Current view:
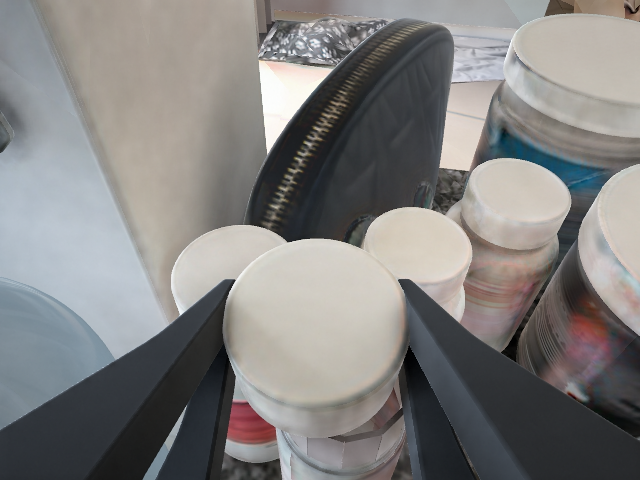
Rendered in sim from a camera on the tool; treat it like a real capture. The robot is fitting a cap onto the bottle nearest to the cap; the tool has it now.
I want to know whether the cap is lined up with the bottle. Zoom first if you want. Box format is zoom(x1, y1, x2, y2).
zoom(130, 110, 500, 480)
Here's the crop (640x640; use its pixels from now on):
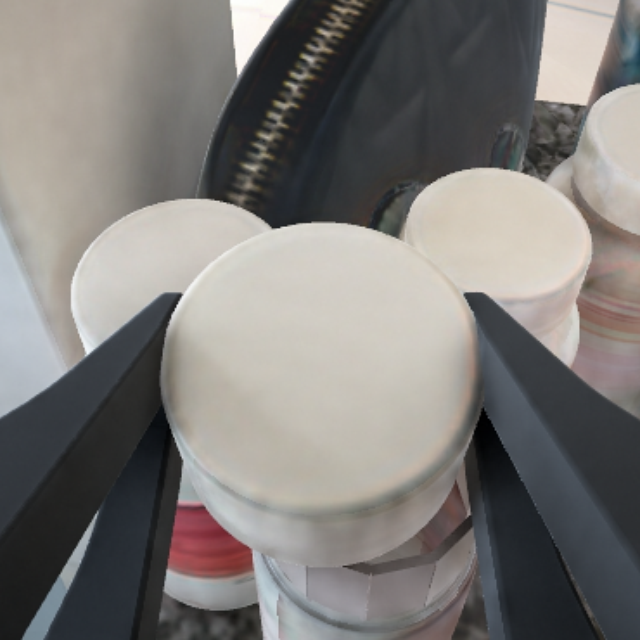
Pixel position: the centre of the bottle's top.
[373, 454]
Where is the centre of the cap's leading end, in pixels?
[323, 422]
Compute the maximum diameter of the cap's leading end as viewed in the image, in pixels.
280
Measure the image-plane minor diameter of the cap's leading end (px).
266
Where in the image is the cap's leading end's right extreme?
[463, 431]
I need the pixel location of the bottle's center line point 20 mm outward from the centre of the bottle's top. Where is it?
[381, 379]
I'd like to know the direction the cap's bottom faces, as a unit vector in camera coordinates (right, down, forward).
[0.00, 0.59, 0.81]
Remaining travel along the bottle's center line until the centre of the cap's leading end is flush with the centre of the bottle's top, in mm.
4.6 mm
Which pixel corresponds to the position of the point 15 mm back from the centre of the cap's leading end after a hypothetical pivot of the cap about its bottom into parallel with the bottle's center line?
[323, 364]
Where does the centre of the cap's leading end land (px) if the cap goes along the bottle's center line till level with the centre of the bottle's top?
[323, 438]
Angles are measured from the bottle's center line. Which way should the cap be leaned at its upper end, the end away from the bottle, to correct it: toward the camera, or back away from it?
Back away from it
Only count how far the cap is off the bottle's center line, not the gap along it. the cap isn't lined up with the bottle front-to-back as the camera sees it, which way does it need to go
forward, toward the camera
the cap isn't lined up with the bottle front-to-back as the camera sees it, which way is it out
back, away from the camera
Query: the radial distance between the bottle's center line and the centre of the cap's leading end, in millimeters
7.7
